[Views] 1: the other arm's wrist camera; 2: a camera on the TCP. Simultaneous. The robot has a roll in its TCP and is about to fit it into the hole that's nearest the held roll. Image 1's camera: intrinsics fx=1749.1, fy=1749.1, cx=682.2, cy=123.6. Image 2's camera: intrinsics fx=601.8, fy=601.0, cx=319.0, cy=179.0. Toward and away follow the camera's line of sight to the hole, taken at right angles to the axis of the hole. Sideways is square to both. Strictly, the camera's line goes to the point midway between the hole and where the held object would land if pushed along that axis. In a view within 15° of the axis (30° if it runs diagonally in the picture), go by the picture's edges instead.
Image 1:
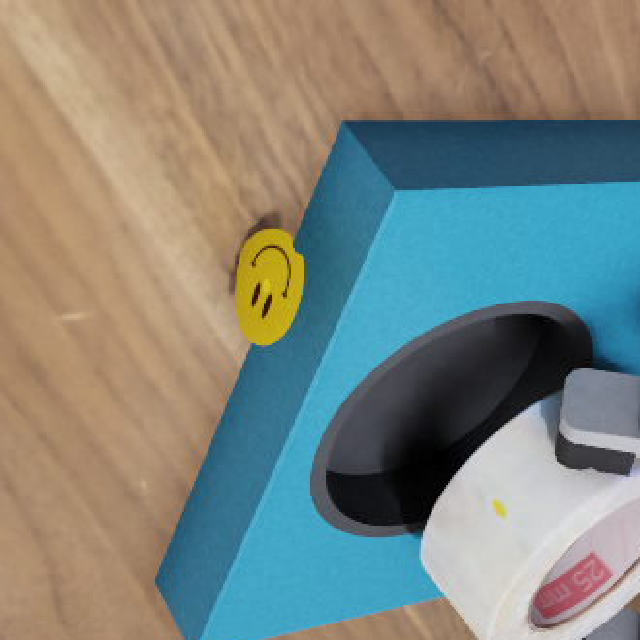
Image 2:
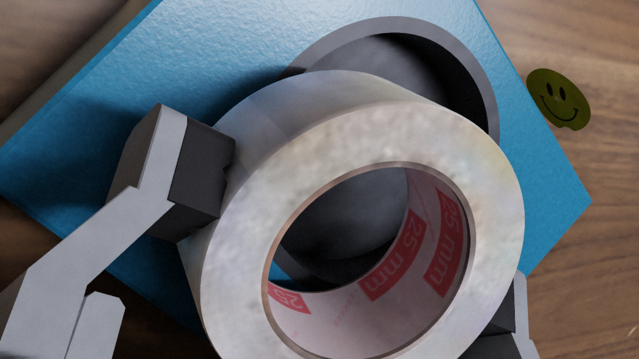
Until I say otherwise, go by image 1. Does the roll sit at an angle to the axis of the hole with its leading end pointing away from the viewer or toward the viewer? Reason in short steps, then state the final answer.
Leading end at (529, 480)
20 mm back along its center line: (579, 538)
If it were straight, that would be at (571, 540)
The difference has a component of 3.7 px away from the viewer
At about 1.93 px/mm, that's 3.7 / 1.93 = 1.9 mm
Its tail end leans asin(1.9 / 20) = 5° that way, so its leading end points toward the viewer
=> toward
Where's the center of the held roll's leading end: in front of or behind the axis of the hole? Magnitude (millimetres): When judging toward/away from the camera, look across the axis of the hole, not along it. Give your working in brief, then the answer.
Image 1: leading end at (529, 480), hole at (455, 423)
Image 2: leading end at (322, 208), hole at (383, 163)
Let g be the gap along the axis, d the offset away from image 1's camera, and s the offset to the right in image 1
s ≈ 6.5 mm
In image 1 it looks 21.6 mm out along the axis: 0.85 g + 0.53 d = 21.6
In image 2 it looks -7.9 mm out along the axis: 0.59 g - 0.73 d + 0.34 s = -7.9
Solving: g = 11.2 mm, d = 22.9 mm
=> behind, 22.9 mm
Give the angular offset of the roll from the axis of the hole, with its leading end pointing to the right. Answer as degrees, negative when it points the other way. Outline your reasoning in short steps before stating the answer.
Leading end at (529, 480)
20 mm back along its center line: (579, 538)
If it were straight, that would be at (571, 540)
The difference has a component of 6.8 px to the right
At about 4.26 px/mm, that's 6.8 / 4.26 = 1.6 mm
Its tail end leans asin(1.6 / 20) = 5° that way, so its leading end points to the left
=> -5
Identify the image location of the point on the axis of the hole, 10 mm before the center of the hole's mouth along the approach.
(476, 453)
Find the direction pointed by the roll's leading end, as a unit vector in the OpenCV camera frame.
[-0.64, -0.60, 0.48]
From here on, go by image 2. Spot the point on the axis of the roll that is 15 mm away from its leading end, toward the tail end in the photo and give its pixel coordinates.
(347, 237)
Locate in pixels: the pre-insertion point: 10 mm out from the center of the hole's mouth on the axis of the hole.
(405, 174)
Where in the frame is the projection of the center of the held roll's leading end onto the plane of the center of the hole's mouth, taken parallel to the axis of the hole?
(302, 193)
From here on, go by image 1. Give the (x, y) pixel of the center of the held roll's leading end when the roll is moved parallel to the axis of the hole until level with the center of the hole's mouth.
(506, 447)
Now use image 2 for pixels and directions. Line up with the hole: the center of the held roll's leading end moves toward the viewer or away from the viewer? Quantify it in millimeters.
away, 16.4 mm
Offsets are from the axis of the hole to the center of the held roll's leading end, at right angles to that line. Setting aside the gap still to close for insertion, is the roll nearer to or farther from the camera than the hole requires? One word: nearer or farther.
nearer
